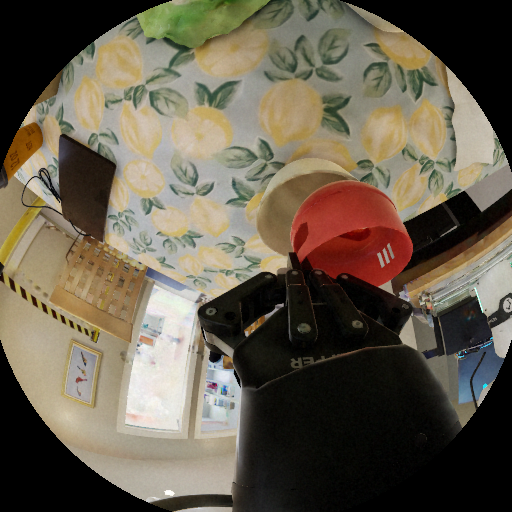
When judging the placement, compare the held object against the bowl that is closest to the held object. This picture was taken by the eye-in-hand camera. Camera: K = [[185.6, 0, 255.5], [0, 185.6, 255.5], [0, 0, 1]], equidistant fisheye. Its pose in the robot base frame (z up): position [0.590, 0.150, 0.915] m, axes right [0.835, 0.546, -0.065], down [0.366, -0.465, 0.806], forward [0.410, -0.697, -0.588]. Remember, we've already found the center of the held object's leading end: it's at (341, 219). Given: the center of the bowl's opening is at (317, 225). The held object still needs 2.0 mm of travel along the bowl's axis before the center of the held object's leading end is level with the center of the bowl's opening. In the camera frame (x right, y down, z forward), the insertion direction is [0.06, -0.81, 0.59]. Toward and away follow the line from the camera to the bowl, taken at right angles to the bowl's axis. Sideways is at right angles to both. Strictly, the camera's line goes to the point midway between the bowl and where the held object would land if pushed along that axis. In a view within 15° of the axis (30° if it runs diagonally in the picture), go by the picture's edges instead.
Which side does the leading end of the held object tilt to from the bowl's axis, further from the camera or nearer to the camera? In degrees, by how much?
1° nearer

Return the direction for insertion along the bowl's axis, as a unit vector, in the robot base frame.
[0.00, 0.00, -1.00]

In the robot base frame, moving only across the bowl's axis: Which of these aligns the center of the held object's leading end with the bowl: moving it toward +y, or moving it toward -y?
-y

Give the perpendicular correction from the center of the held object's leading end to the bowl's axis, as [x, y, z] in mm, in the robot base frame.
[-13.2, -26.4, 0.0]

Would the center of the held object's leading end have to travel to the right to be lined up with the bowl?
No

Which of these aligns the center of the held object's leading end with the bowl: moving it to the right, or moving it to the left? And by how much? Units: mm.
29 mm left

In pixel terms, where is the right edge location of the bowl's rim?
(373, 210)

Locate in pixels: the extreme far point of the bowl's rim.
(328, 257)

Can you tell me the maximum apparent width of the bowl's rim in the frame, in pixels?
116

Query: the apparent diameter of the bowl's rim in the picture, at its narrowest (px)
85

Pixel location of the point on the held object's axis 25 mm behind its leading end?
(346, 235)

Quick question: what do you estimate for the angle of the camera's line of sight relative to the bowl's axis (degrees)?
46

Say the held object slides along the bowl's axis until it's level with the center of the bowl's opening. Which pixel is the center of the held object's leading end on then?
(340, 218)
